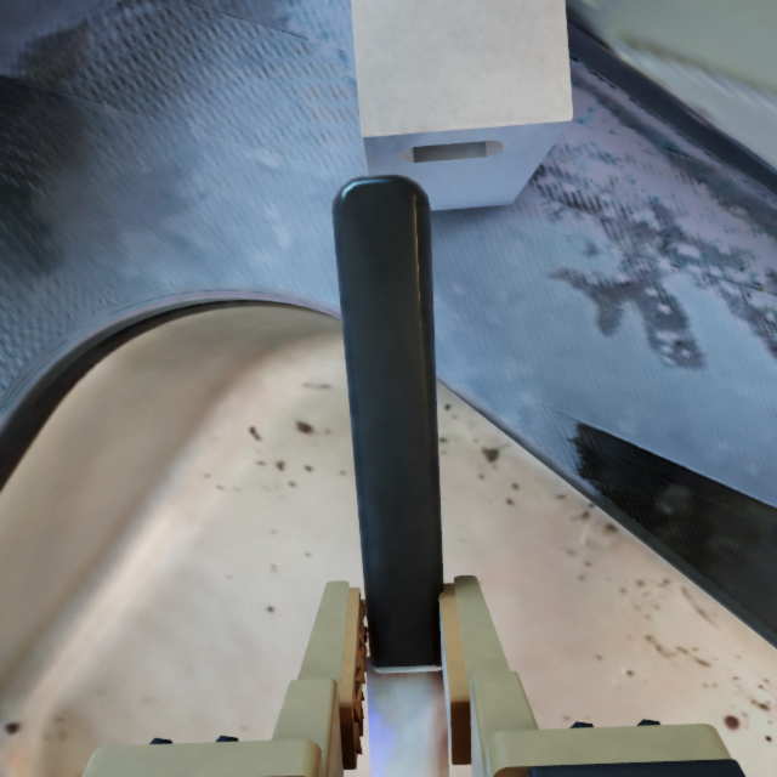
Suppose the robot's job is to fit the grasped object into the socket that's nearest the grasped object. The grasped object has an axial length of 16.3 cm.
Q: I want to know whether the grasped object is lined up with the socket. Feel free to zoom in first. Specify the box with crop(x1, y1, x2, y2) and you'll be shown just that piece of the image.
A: crop(200, 30, 650, 480)
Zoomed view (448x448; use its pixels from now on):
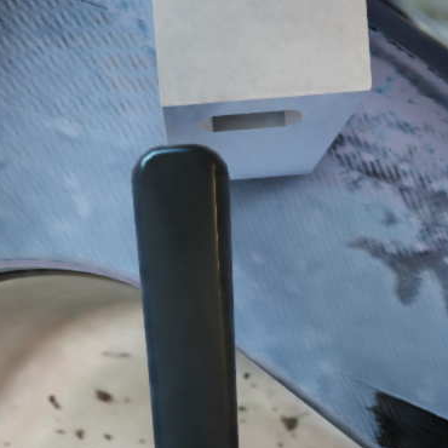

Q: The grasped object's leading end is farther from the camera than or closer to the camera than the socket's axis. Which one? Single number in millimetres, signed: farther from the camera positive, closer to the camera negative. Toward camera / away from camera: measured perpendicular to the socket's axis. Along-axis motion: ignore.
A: -2.6

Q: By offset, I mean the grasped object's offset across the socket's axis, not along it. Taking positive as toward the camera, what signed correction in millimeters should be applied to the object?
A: -2.6 mm

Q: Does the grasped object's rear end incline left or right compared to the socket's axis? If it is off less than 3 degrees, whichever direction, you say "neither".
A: neither

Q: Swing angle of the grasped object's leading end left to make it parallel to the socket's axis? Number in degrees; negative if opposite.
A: 1

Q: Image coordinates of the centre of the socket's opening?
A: (251, 121)

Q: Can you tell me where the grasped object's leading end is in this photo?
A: (177, 146)

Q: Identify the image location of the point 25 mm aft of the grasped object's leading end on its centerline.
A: (185, 284)

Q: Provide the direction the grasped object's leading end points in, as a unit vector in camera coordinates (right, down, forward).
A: [-0.06, -1.00, -0.05]

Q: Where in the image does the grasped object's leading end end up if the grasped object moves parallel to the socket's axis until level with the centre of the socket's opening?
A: (175, 124)

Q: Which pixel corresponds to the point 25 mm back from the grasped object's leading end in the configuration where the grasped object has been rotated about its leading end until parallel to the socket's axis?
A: (188, 284)
